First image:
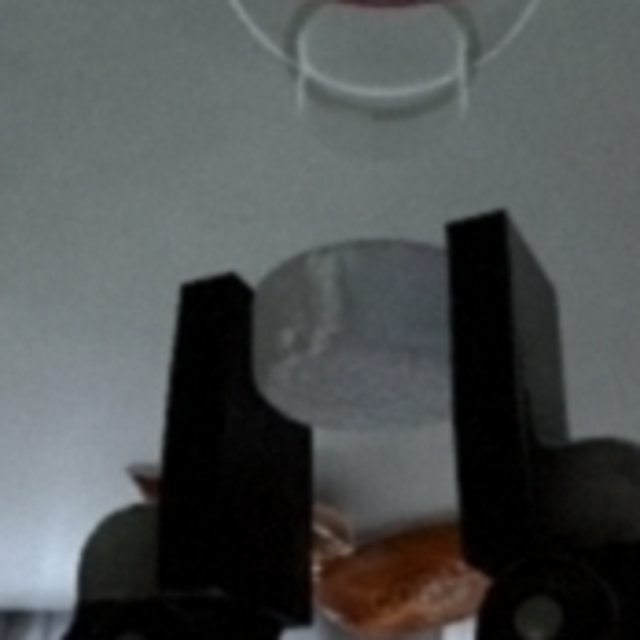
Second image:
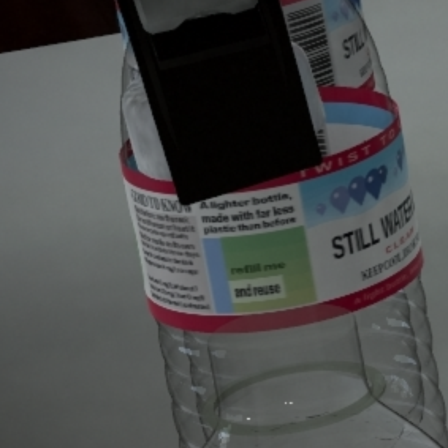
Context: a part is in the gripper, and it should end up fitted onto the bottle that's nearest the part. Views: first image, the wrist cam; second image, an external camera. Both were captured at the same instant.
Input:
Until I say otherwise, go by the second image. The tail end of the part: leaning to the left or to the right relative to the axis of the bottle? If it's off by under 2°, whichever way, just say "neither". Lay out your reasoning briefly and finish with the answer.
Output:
Leading end at (232, 143)
10 mm back along its center line: (214, 80)
If it were straight, that would be at (220, 78)
The difference has a component of 6.7 px to the left
At about 6.92 px/mm, that's 6.7 / 6.92 = 1.0 mm
Its tail end leans asin(1.0 / 10) = 6° that way, so its leading end points to the right
=> left
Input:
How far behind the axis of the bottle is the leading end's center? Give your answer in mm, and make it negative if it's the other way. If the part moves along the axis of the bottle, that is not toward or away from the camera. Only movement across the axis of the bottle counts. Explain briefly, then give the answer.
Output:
The second image: leading end at (232, 143), bottle at (281, 331)
The first image: leading end at (375, 301), bottle at (381, 106)
Let g be the gap along the axis, d the offset away from the second image's camera, and s the offset to the right in the second image
s ≈ -2.1 mm
In the second image it looks 28.2 mm out along the axis: 0.94 g + 0.33 d = 28.2
In the first image it looks -0.2 mm across the axis (right is positive): -0.92 d - 0.39 s = -0.2
Solving: g = 29.6 mm, d = 1.1 mm
=> 1.1
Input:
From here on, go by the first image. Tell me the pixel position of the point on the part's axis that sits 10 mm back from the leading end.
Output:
(376, 377)
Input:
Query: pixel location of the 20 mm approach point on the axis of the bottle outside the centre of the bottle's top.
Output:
(378, 225)
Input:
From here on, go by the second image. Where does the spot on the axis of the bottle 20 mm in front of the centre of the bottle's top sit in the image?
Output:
(258, 204)
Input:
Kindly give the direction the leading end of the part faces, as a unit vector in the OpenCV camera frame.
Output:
[0.24, 0.91, 0.34]
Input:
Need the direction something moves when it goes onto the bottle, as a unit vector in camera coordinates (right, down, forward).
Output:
[0.15, 0.93, 0.33]
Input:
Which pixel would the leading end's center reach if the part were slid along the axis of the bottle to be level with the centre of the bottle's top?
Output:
(267, 331)
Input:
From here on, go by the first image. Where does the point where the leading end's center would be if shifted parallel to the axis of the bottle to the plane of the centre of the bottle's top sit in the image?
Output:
(379, 118)
